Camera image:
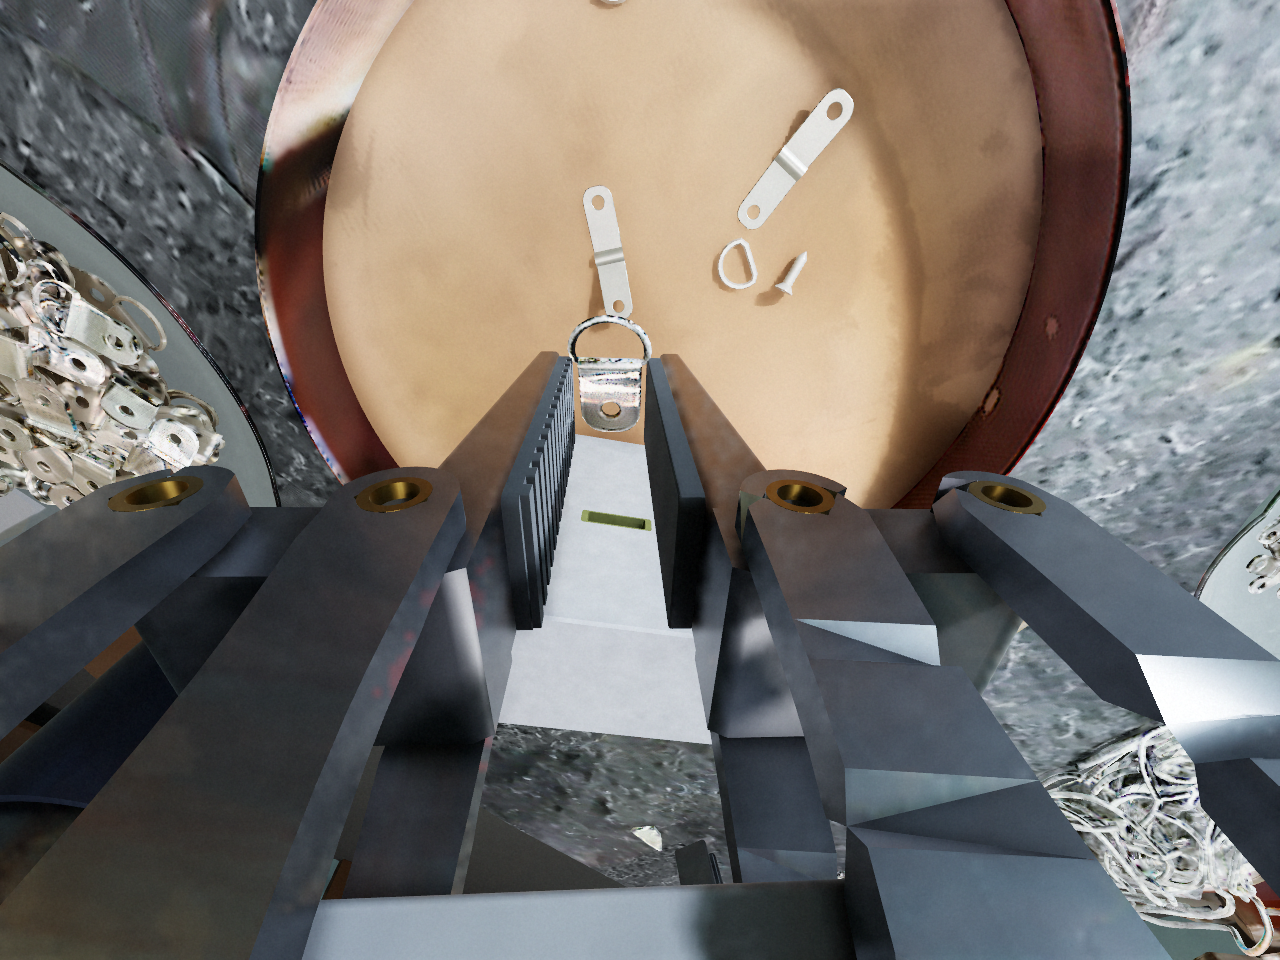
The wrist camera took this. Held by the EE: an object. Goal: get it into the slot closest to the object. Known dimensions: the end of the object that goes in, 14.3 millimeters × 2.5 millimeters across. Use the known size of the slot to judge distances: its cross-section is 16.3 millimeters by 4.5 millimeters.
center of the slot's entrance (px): [616, 520]
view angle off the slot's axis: 54°
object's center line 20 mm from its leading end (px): [609, 360]

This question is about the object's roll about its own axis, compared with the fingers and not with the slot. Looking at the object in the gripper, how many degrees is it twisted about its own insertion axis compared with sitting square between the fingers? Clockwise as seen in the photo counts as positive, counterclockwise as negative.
3°

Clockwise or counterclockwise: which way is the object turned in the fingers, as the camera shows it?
clockwise
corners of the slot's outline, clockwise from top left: [588, 511], [645, 519], [645, 529], [587, 520]
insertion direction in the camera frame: [-0.18, 0.84, 0.51]
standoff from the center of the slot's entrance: 26.9 mm

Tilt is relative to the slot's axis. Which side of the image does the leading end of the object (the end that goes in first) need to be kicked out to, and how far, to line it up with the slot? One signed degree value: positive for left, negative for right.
8°

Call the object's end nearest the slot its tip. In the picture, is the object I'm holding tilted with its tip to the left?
No

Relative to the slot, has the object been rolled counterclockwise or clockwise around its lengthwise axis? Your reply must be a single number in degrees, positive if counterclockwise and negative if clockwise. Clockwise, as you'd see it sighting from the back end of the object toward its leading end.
0

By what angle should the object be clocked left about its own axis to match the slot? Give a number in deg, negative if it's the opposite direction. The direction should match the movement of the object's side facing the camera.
0

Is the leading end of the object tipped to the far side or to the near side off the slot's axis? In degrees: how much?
14° to the far side

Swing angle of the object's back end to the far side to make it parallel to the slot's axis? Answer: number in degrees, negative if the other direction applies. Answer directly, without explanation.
+14
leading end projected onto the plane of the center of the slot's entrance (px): [596, 516]
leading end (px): [611, 431]
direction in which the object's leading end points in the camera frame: [-0.03, 0.71, 0.70]
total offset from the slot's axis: 5.7 mm
